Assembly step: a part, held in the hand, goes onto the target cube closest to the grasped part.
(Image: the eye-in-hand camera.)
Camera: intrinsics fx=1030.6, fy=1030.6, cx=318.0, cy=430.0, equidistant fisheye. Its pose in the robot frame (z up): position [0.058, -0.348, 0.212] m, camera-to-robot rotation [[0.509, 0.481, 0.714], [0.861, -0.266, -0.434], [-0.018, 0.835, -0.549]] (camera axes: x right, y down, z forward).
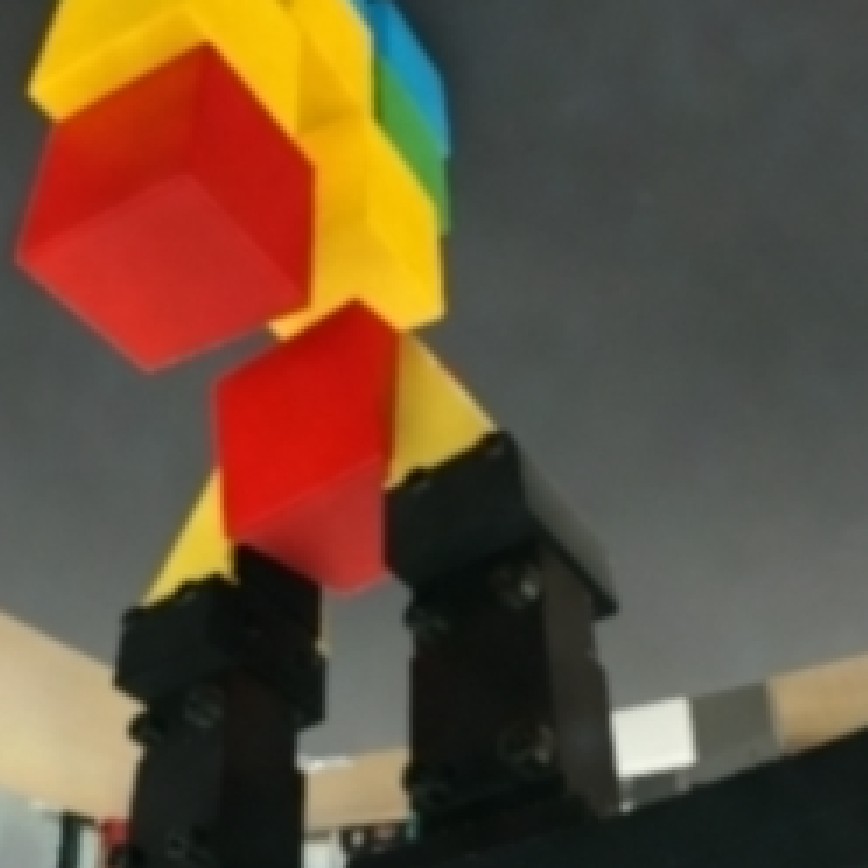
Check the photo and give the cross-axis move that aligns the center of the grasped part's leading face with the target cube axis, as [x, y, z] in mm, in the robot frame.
[3.4, -2.8, 0.0]

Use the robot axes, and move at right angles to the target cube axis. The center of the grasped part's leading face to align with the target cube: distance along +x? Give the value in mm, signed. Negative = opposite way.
3

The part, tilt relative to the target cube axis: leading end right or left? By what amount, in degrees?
left, 7 degrees

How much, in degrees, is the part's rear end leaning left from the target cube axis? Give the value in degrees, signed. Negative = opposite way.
-7

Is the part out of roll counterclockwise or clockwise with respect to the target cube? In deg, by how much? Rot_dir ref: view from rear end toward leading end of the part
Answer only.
counterclockwise, 8 degrees

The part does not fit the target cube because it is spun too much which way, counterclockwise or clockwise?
counterclockwise

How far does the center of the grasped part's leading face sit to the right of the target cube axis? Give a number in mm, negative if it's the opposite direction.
1

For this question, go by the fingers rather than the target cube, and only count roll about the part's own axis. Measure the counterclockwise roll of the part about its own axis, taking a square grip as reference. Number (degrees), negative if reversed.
0

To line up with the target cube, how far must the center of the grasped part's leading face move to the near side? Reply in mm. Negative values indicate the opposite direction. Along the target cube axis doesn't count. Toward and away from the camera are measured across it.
-4

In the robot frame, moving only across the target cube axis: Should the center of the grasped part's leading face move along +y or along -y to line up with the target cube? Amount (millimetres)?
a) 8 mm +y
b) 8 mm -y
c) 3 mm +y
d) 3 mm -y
d

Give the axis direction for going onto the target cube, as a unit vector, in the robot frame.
[0.00, 0.00, -1.00]
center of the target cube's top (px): (335, 297)
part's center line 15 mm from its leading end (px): (349, 453)
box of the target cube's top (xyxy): [218, 217, 446, 366]
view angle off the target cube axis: 49 degrees
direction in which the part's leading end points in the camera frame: [-0.10, -0.82, 0.57]
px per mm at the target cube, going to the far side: 3.6
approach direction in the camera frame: [0.02, -0.84, 0.55]
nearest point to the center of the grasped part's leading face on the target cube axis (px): (334, 393)
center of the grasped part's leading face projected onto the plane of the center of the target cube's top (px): (339, 282)
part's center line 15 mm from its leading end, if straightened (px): (338, 455)
